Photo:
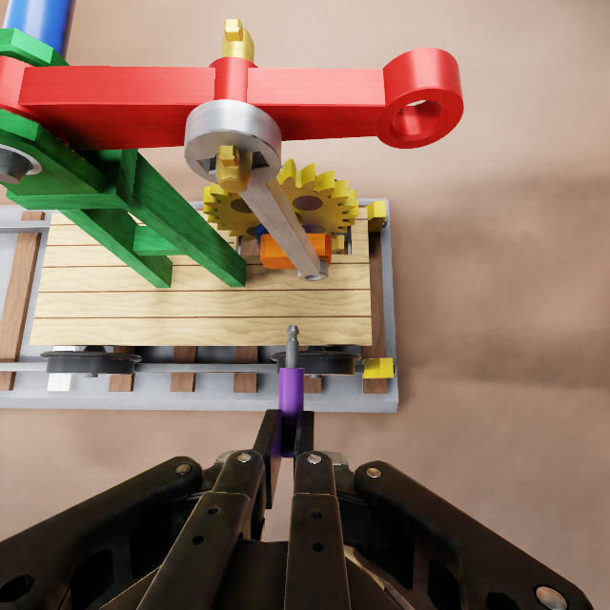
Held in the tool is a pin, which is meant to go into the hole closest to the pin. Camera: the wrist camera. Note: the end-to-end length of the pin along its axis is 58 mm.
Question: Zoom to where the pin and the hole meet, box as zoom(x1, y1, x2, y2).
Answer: zoom(220, 250, 380, 410)
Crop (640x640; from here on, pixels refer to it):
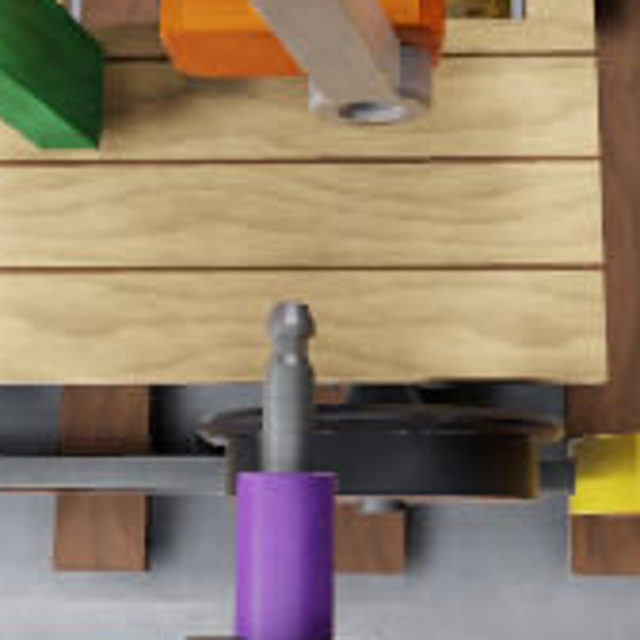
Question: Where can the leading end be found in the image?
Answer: (290, 304)
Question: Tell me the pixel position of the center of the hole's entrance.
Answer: (370, 110)
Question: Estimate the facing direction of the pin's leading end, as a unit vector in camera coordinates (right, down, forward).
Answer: [0.01, -0.98, 0.19]
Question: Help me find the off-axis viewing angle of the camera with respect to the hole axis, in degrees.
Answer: 74°
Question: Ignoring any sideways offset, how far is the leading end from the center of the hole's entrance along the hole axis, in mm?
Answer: 23 mm
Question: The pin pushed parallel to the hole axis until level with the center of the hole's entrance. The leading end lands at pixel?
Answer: (292, 114)
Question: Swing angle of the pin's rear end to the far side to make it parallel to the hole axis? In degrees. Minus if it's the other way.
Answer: -1
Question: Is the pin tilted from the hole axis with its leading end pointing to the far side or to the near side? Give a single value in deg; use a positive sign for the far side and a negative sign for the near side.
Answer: -1
